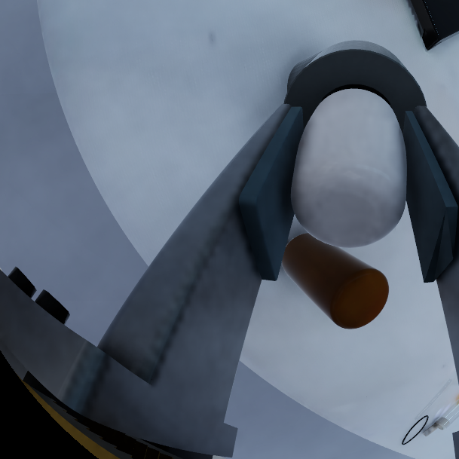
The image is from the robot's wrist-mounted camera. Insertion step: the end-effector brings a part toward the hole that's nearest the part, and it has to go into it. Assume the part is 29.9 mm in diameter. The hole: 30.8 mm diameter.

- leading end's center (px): (354, 131)
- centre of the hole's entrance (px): (354, 124)
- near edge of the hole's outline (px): (356, 84)
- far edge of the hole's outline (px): (352, 160)
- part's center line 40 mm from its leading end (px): (347, 203)
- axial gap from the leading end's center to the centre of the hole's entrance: 12 mm
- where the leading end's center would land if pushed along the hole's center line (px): (354, 118)

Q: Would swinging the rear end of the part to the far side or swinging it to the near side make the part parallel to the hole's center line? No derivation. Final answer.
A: far side

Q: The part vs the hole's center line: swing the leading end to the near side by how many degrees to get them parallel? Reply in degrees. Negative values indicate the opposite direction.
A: 2

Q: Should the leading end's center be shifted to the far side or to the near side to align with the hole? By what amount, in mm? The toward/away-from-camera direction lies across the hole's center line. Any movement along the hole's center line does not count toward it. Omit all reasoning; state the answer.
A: far side, 2 mm

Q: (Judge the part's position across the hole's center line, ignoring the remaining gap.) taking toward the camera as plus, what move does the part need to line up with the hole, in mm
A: -2 mm
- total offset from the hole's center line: 2 mm
